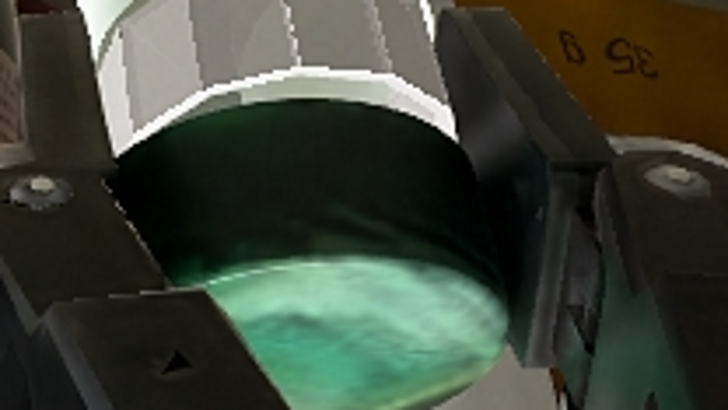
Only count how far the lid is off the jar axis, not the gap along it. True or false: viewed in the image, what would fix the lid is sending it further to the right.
True

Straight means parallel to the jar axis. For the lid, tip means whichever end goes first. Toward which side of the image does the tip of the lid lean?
Right

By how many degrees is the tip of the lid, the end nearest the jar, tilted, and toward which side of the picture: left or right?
2° to the right

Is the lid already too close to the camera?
No
